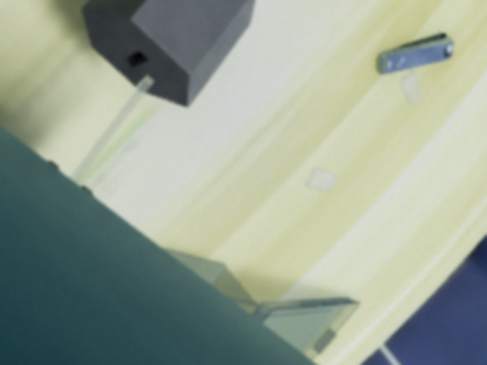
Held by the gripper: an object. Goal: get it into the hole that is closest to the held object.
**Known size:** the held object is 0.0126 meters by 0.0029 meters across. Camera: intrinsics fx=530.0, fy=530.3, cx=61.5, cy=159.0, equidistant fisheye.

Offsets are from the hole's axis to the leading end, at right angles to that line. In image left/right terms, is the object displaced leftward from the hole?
No
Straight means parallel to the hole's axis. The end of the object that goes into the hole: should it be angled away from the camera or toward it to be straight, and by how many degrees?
Away from the camera, 8°
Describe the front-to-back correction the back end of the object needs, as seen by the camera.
Leaning toward the camera
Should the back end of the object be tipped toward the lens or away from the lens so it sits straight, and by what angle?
Toward the lens, 8°
